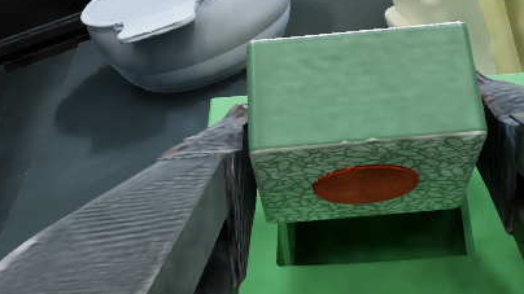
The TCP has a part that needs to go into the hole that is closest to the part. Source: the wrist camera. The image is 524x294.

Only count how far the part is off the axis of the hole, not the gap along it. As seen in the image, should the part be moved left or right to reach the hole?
Right
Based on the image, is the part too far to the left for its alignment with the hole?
Yes
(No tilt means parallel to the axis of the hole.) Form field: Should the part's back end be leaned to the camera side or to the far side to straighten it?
The back end should be leaned 12° to the far side.
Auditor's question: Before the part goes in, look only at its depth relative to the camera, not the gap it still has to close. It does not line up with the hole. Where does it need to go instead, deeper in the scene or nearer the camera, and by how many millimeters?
Nearer the camera, 5 mm
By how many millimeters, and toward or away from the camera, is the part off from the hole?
5 mm away from the camera.
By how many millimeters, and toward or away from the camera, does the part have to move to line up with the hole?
5 mm toward the camera.
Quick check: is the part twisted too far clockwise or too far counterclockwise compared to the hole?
counterclockwise
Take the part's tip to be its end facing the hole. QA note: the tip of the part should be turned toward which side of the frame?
Right
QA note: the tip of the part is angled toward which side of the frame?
Left
